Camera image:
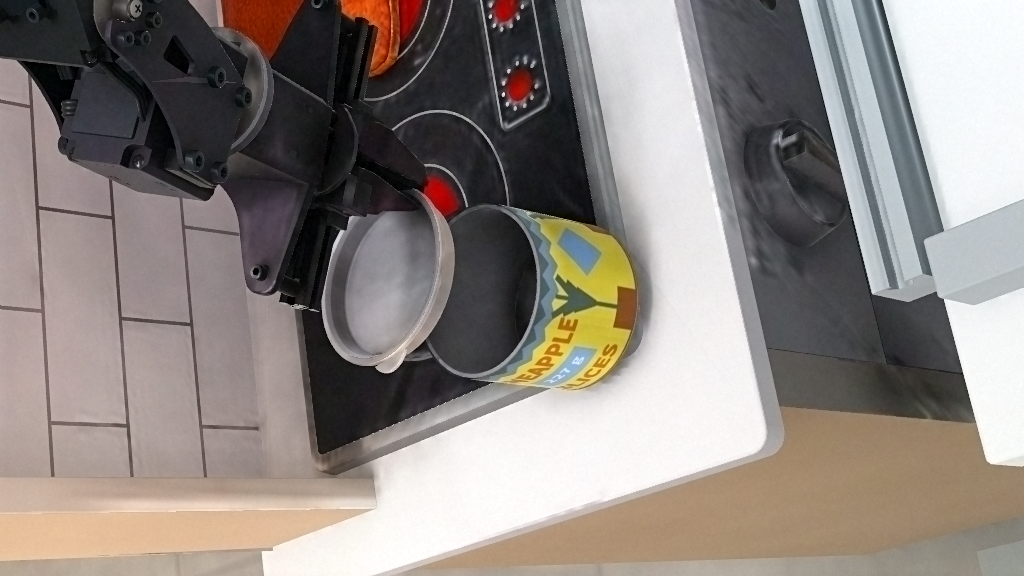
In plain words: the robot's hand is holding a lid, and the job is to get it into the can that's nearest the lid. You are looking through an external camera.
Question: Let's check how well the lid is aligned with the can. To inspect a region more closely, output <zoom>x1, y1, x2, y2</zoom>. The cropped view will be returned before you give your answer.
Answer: <zoom>330, 160, 630, 460</zoom>
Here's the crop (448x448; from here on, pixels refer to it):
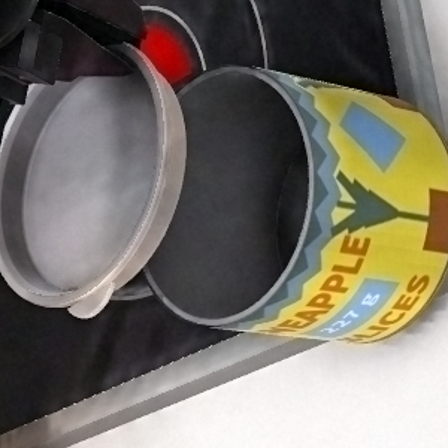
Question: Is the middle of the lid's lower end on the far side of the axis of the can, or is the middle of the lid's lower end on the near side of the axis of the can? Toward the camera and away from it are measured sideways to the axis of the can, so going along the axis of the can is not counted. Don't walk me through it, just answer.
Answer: Far side
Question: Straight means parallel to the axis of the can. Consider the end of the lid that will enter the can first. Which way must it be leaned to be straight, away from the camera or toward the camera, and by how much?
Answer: Away from the camera, 3°
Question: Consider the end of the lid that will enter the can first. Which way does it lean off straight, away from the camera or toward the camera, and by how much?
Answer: Toward the camera, 3°
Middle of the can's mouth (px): [219, 195]
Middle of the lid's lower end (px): [104, 180]
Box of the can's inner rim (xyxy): [136, 72, 307, 317]
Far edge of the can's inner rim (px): [138, 181]
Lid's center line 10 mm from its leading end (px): [71, 170]
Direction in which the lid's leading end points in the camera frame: [0.71, 0.23, 0.66]
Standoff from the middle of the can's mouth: 21.2 mm
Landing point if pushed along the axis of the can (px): [170, 191]
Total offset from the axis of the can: 17.4 mm
